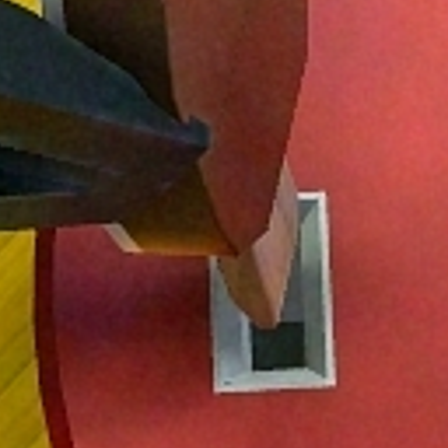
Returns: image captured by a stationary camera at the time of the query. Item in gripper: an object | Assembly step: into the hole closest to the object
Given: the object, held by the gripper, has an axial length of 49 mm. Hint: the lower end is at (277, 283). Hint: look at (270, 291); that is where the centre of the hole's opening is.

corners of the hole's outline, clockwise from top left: (223, 212), (310, 207), (318, 371), (229, 376)
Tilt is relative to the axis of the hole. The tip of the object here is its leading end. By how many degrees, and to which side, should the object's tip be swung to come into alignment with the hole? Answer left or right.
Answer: 7.1 degrees, left
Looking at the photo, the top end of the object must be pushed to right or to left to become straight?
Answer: right
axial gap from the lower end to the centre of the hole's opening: 2.7 mm
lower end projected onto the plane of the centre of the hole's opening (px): (279, 298)
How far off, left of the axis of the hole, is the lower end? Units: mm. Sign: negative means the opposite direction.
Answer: -0.5
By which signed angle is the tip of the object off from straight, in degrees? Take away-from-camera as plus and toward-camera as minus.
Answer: -13.5°
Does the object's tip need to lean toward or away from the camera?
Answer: It needs to lean away from the camera.
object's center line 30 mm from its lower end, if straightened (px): (254, 100)
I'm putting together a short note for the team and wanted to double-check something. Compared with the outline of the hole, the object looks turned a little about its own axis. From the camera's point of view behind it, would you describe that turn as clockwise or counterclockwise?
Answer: Clockwise
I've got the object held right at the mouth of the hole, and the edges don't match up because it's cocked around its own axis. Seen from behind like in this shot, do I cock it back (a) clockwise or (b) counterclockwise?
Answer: b
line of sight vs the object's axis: 36.6 degrees
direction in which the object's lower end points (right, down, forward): [0.19, 0.59, 0.78]
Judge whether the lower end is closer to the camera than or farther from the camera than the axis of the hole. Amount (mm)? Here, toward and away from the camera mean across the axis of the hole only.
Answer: closer, 0.6 mm
